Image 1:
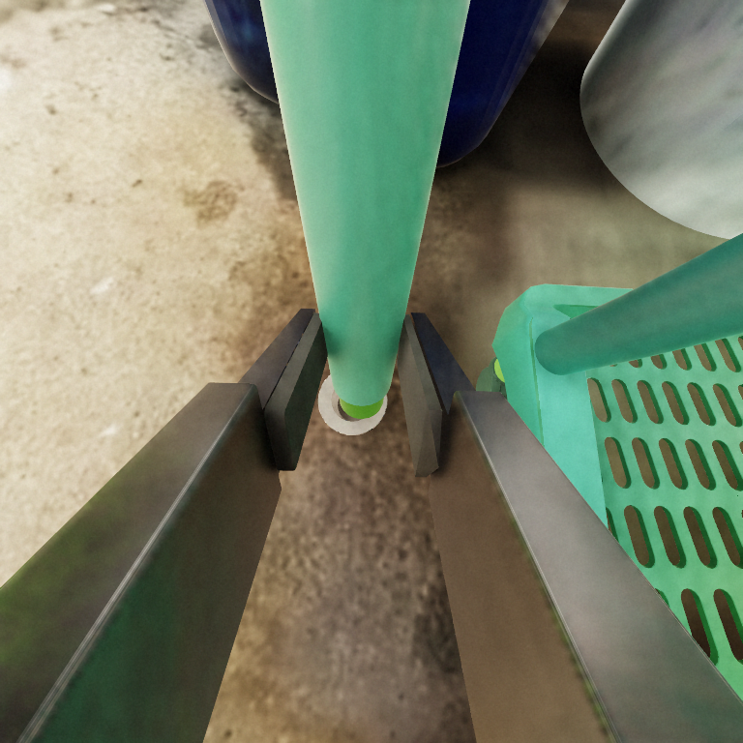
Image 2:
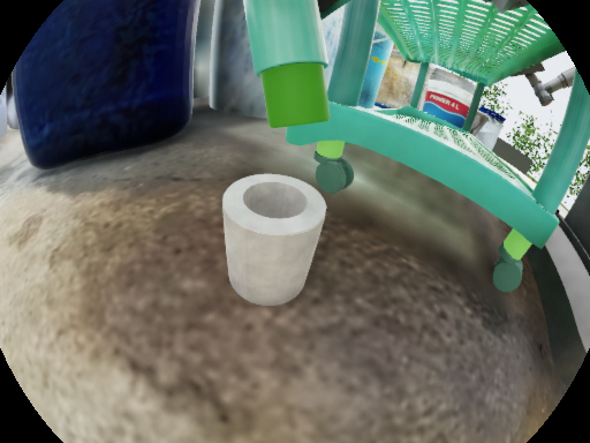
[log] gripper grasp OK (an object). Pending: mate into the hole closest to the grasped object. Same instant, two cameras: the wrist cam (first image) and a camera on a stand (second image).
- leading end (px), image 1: (361, 399)
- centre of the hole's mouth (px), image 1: (352, 399)
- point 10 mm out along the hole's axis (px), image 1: (352, 397)
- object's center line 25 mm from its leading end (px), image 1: (361, 370)
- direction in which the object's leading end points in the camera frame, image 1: [-0.04, 0.52, 0.85]
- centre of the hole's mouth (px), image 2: (275, 198)
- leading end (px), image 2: (299, 123)
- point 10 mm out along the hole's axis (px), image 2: (278, 174)
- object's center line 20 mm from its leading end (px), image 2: (291, 64)
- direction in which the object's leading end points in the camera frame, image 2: [0.14, 0.87, 0.47]
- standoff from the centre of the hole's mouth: 28.2 mm
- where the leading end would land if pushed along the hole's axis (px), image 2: (288, 195)
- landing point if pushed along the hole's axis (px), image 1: (361, 403)

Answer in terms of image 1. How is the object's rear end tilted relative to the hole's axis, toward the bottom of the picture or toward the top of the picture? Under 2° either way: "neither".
up

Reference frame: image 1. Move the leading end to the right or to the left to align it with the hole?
left

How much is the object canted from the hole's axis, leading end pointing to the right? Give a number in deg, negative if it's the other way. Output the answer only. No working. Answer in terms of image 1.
-0.1

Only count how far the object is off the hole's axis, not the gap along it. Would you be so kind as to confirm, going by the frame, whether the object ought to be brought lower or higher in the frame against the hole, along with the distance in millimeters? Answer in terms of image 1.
Higher, 2.3 mm

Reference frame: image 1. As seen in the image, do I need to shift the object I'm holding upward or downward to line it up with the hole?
upward
